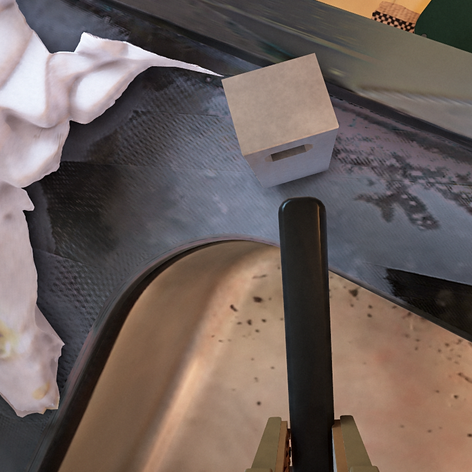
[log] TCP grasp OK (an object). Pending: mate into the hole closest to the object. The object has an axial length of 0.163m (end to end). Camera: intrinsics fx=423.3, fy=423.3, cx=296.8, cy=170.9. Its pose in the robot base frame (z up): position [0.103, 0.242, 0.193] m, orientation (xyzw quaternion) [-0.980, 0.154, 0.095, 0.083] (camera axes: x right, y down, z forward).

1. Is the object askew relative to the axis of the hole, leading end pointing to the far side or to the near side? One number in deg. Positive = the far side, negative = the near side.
4
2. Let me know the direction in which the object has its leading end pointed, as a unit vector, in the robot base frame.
[0.23, 0.97, -0.11]
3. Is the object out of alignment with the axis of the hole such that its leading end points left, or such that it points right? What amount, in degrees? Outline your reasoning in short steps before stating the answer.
Leading end at (301, 197)
50 mm back along its center line: (307, 339)
If it were straight, that would be at (341, 332)
The difference has a component of 34.6 px left
At about 2.87 px/mm, that's 34.6 / 2.87 = 12.1 mm
Its back end leans asin(12.1 / 50) = 14° that way, so its leading end points right
Answer: right, 14°
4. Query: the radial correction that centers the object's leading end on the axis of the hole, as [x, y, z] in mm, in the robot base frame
[0.6, 0.0, 0.4]
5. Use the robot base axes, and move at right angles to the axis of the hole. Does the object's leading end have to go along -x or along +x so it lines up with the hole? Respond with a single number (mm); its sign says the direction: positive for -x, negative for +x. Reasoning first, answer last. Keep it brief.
Move right ≈ 0.5 mm, along [0.99, 0.00, -0.17]
Move to the far side ≈ -0.5 mm, along [-0.17, 0.00, -0.99]
x: 0.5 × 0.99 + -0.5 × -0.17 = 0.6 mm
Answer: -0.6
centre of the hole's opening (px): (289, 153)
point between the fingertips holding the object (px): (311, 438)
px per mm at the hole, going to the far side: 0.6
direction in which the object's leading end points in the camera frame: [-0.04, -0.97, 0.26]
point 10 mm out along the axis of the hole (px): (296, 177)
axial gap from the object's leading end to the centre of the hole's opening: 17.7 mm
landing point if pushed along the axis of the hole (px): (287, 153)
